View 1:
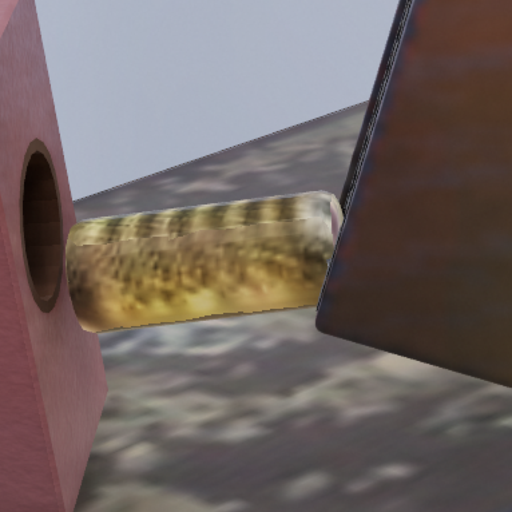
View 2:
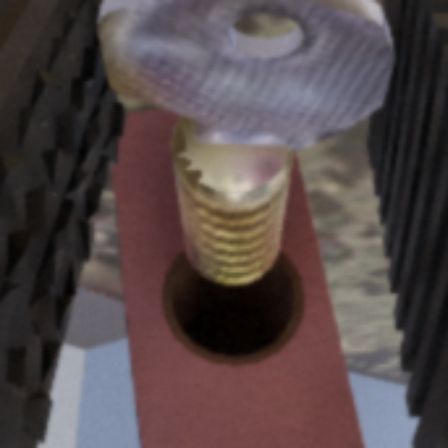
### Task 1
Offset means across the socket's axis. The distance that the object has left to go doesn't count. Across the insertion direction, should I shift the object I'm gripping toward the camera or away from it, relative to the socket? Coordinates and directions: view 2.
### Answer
I should shift it toward the camera.
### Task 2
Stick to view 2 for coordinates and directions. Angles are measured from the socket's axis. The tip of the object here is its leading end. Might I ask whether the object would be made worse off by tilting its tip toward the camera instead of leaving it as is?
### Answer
No
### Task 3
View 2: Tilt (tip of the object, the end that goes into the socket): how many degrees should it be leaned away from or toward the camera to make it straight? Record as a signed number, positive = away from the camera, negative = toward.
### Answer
-3°
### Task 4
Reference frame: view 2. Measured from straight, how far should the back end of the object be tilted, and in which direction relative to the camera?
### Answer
3°, away from the camera
